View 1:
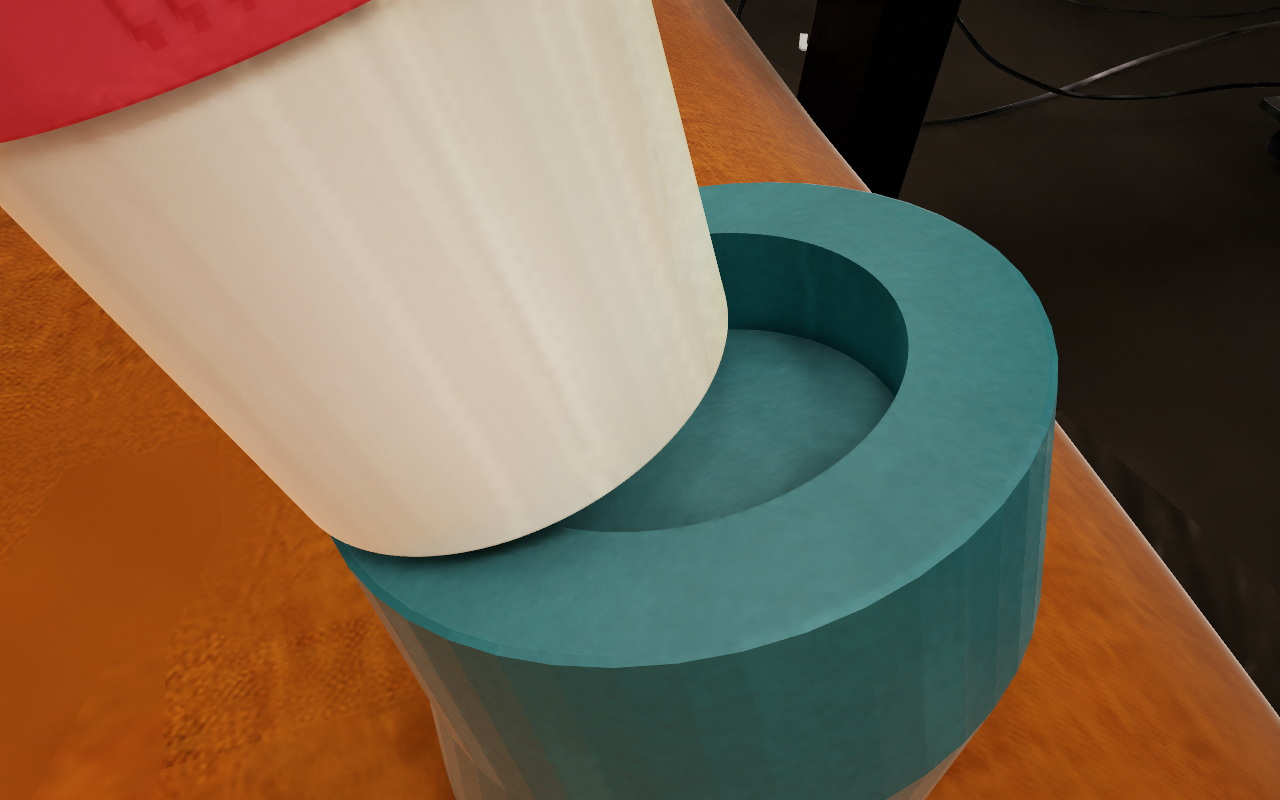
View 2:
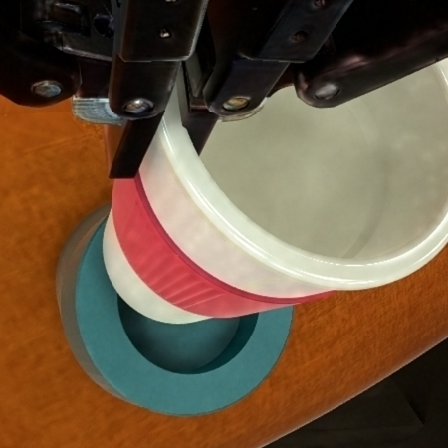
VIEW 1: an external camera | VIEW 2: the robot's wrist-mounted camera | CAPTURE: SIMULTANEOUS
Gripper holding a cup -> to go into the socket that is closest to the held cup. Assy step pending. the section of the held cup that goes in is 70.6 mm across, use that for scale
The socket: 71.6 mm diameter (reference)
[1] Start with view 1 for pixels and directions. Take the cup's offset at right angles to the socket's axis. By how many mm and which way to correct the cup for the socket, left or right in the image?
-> 23.8 mm right
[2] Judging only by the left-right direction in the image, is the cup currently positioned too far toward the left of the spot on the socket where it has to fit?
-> Yes
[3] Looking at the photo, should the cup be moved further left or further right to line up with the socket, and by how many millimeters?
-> Further right, 23.8 mm
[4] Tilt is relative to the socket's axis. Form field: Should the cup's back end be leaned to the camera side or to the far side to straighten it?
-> The back end should be leaned 2.2° to the far side.
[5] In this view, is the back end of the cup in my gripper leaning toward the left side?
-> Yes
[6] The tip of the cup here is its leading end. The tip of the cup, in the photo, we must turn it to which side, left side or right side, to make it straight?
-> left
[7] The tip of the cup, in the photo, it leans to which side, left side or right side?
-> right
